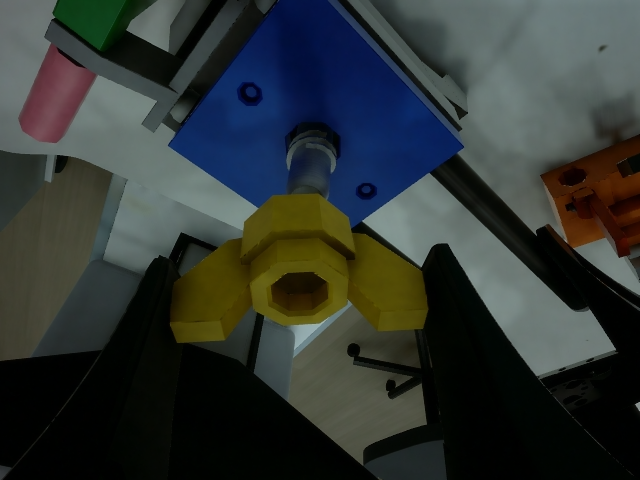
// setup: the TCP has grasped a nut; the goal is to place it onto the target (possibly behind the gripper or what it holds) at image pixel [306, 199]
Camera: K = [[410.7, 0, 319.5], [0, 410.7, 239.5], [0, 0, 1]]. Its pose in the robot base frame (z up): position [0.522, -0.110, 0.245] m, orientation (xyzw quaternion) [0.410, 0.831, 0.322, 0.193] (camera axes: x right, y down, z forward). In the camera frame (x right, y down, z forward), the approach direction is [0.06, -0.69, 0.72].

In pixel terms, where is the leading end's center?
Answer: (297, 234)

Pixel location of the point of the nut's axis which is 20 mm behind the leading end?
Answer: (299, 277)

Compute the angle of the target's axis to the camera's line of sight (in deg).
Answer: 38.7

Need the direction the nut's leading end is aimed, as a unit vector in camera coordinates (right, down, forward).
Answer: [-0.07, -0.66, 0.75]

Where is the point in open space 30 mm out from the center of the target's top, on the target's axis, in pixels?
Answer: (298, 259)

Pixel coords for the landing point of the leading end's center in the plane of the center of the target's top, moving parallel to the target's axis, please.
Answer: (301, 205)

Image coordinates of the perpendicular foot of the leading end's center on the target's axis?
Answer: (302, 228)

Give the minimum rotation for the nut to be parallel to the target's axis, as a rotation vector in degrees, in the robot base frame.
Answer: [4, 7, 0]

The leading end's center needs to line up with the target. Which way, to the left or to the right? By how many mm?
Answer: 1 mm right

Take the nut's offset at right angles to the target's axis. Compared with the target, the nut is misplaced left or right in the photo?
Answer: Left

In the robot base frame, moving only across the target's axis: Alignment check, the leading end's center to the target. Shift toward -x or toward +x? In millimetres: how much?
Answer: 4 mm -x

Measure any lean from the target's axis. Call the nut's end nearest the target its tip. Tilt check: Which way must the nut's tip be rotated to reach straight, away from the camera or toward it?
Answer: The tip must be rotated 3.8° toward the camera.

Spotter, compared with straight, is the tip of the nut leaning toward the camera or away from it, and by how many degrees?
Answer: Away from the camera, 3.8°

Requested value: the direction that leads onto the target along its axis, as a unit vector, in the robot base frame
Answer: [0.00, 0.00, -1.00]

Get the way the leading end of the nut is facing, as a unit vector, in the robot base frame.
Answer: [0.12, -0.08, -0.99]

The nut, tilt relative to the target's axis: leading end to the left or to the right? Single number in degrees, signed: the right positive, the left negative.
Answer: -7.0

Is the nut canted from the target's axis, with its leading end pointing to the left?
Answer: yes

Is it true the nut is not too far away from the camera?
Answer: No

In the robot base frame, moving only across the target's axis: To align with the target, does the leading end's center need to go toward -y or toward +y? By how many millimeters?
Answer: 0 mm
